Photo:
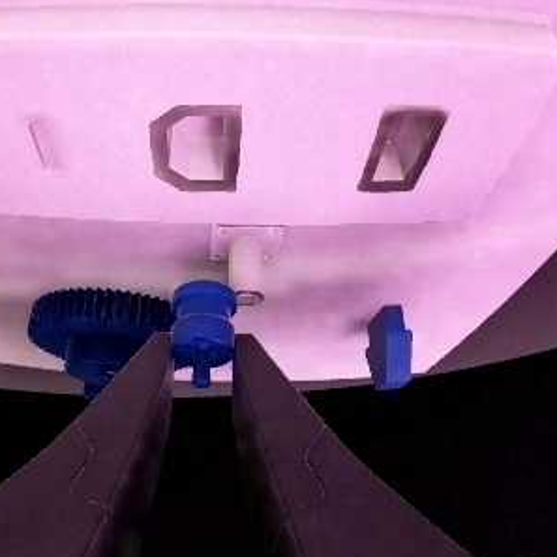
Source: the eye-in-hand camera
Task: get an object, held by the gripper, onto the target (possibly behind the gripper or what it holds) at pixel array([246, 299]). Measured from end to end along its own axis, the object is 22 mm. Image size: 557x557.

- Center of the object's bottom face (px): (204,297)
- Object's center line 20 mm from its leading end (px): (201,375)
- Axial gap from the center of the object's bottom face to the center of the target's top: 2 mm
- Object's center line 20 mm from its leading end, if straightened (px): (201,382)
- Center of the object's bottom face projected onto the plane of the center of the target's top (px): (204,288)
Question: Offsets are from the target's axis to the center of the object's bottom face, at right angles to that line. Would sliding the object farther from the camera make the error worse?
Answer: No
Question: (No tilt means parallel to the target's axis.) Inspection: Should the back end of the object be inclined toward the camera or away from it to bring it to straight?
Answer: The back end should be inclined 12° away from the camera.
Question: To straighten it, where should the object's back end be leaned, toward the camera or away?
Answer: It should be leaned away from the camera.
